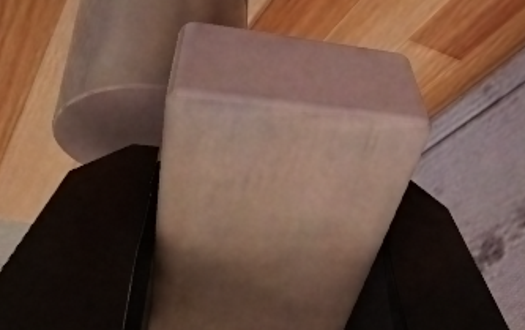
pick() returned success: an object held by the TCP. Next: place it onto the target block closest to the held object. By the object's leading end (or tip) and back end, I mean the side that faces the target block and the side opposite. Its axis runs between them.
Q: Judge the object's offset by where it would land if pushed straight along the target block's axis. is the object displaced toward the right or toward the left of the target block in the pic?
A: toward the right
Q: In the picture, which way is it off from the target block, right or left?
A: right
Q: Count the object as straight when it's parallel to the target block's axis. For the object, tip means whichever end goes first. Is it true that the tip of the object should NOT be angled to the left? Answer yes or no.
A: no
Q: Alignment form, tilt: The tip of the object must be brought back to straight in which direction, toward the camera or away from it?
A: The tip must be brought back 16° toward the camera.
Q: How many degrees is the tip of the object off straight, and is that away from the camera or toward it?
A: 16°, away from the camera
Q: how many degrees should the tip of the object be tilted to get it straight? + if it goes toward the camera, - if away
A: +16°
